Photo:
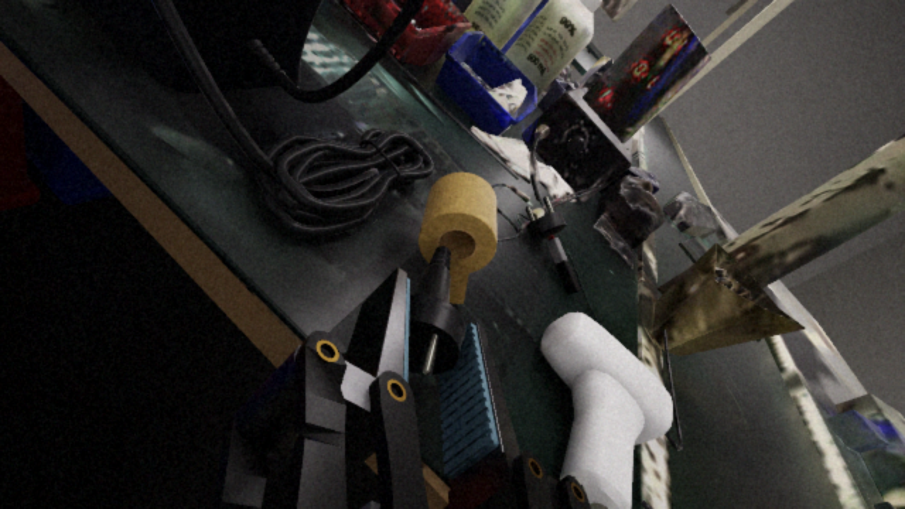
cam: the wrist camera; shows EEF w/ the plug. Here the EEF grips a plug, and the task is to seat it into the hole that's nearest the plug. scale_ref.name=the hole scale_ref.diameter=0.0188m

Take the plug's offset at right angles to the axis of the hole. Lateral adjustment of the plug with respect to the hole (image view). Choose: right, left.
Right
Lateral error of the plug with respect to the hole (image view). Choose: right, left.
Left
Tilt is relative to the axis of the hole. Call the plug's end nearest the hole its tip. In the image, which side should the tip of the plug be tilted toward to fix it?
Left
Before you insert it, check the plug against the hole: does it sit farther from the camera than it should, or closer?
Farther
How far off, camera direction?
2.5 mm too far from the camera.
